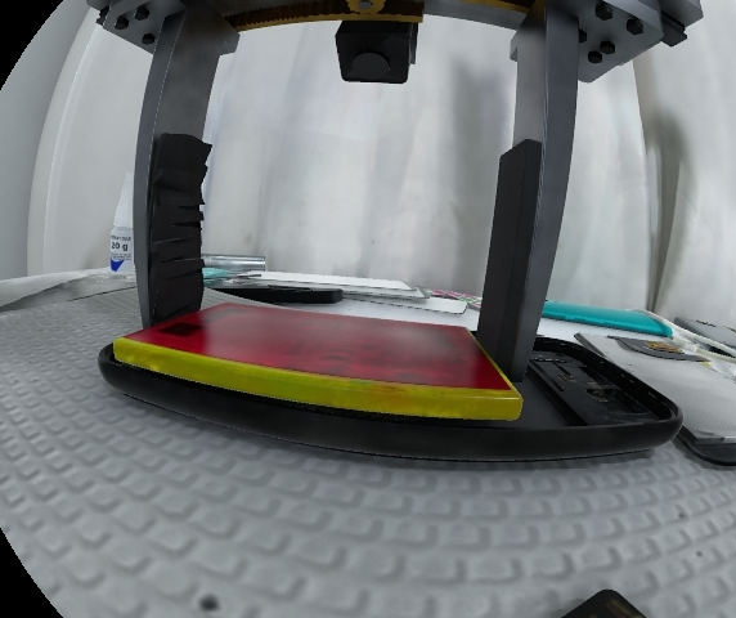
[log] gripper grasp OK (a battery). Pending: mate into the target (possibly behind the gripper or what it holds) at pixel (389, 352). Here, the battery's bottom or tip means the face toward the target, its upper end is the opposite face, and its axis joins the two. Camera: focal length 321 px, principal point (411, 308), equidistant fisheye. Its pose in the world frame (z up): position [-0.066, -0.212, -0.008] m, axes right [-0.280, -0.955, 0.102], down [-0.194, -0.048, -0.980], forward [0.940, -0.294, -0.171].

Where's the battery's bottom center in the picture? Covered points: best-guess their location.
(315, 353)

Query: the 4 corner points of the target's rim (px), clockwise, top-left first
(84, 353), (223, 304), (572, 339), (697, 416)

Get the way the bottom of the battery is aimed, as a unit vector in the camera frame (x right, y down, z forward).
[-0.10, 0.98, 0.17]

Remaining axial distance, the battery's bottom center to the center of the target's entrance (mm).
1.5 mm

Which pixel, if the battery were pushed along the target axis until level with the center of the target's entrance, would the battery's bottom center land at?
(315, 359)

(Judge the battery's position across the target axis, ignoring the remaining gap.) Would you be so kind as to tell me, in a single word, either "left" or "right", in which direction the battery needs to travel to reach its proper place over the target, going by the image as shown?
right

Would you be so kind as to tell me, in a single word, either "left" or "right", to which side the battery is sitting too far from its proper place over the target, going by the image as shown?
left

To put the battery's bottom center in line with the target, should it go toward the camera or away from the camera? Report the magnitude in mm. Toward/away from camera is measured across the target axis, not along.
away, 8.3 mm

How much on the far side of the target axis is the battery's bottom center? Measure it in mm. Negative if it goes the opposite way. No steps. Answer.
-8.3

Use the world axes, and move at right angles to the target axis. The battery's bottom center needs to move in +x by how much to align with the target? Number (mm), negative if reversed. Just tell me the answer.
+5.9

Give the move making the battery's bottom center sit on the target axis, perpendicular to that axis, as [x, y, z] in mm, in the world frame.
[5.9, -18.6, 0.0]

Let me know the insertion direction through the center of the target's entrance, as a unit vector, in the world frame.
[0.00, 0.00, -1.00]

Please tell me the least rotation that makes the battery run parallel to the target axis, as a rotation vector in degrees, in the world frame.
[0, 0, 0]
